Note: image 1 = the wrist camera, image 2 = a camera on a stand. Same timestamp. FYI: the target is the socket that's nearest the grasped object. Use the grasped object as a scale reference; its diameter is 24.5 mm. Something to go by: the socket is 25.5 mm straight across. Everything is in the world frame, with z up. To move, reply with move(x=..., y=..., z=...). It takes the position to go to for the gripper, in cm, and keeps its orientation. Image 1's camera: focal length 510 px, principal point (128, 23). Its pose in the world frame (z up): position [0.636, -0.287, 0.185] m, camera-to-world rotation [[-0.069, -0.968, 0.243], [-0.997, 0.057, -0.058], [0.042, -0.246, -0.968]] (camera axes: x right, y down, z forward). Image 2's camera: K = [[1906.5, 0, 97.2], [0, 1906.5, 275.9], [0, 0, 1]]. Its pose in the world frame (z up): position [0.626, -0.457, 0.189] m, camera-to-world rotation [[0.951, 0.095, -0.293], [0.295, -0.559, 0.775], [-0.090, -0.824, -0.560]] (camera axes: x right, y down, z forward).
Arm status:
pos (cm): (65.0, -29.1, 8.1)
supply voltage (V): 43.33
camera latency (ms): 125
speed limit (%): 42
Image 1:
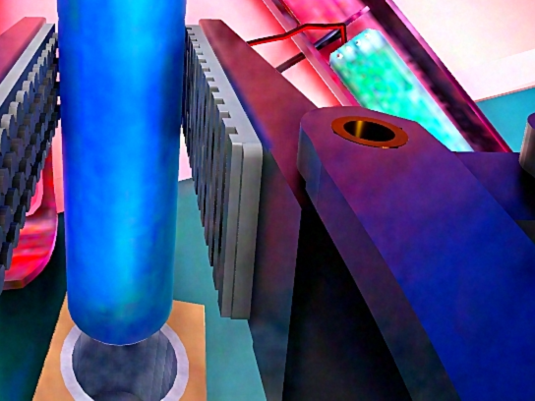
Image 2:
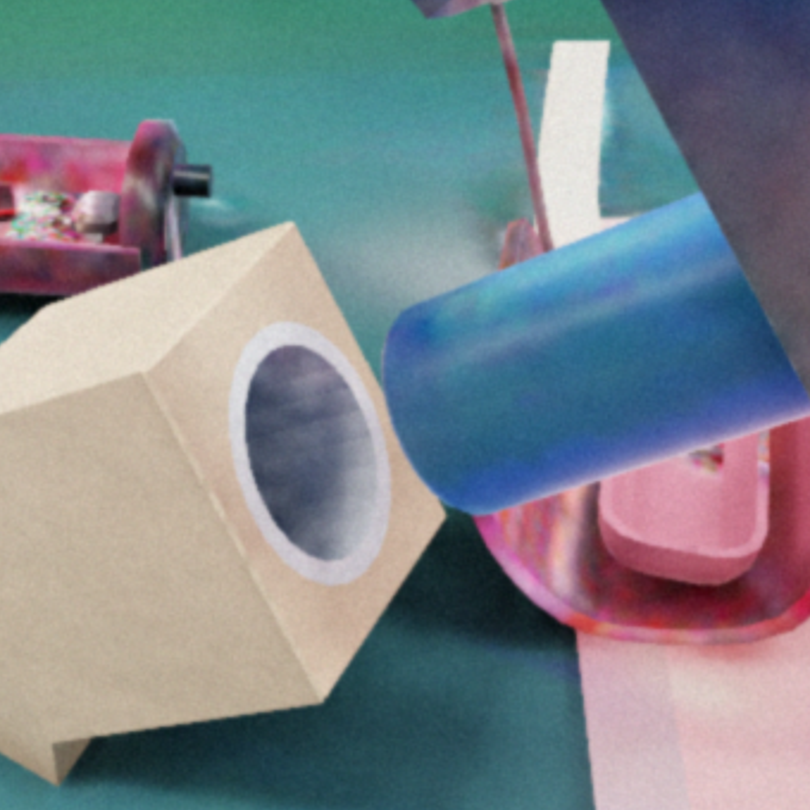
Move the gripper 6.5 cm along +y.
move(x=65.0, y=-22.6, z=8.1)

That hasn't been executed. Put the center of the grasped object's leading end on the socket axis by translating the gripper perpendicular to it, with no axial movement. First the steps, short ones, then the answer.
Now at (65.0, -29.1, 8.1)
Move by (-0.1, -0.2, 0.1)
x: 65.0 - 0.1 = 64.9
y: -29.1 - 0.2 = -29.3
z: 8.1 + 0.1 = 8.2
=> move(x=64.9, y=-29.3, z=8.2)
